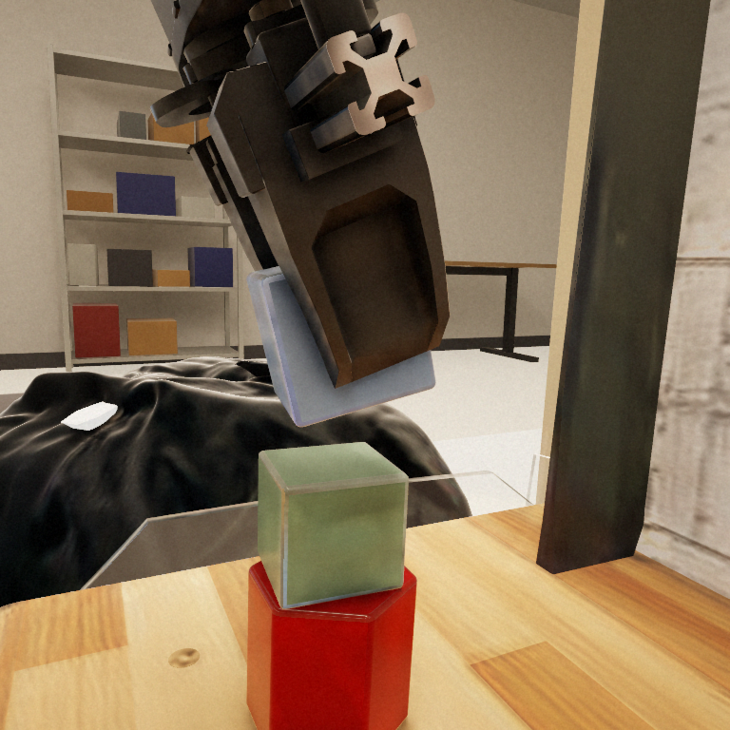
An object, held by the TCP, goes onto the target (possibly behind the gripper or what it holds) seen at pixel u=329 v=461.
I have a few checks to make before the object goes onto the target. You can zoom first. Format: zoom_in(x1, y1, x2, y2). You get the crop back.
zoom_in(140, 200, 510, 570)
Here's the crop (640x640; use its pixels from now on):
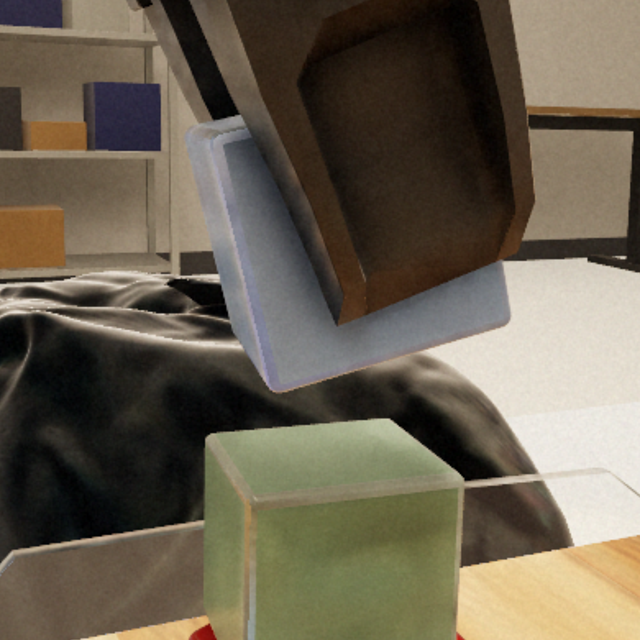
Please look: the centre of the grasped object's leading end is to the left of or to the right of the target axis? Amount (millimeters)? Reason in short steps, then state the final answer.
Lower end at (364, 333), target at (327, 452)
Gap along the axis ≈ 19.7 mm
Pushed straight on, it lands at (361, 484)
Its miss has a component of 33.8 px to the right
Scale that way ≈ 7.47 px/mm
Offset = 33.8 / 7.47 = 4.5 mm
Final answer: right, 4.5 mm
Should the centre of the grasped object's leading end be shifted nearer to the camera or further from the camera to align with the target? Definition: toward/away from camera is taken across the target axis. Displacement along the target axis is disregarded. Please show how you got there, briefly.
Lower end at (364, 333), target at (327, 452)
Gap along the axis ≈ 19.7 mm
Pushed straight on, it lands at (361, 484)
Its miss has a component of 31.8 px nearer to the camera
Scale that way ≈ 2.5 px/mm
Offset = 31.8 / 2.5 = 12.7 mm
Final answer: further
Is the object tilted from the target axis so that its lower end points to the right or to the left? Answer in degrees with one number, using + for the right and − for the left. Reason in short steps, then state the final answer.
Lower end at (364, 333)
10 mm back along its center line: (346, 256)
If it were straight, that would be at (365, 254)
The difference has a component of 18.7 px to the left
At about 8.14 px/mm, that's 18.7 / 8.14 = 2.3 mm
Its top leans asin(2.3 / 10) = 13° that way, so its lower end points to the right
Final answer: 13
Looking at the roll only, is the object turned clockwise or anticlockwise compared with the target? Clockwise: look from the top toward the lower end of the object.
clockwise
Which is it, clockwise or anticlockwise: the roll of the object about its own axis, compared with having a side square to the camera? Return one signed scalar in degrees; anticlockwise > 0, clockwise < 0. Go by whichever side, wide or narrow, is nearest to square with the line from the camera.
12
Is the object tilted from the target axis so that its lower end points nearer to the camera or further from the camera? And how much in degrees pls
further, 4 degrees
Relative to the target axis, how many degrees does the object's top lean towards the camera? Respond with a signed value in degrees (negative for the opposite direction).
4
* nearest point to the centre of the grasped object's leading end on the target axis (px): (329, 314)
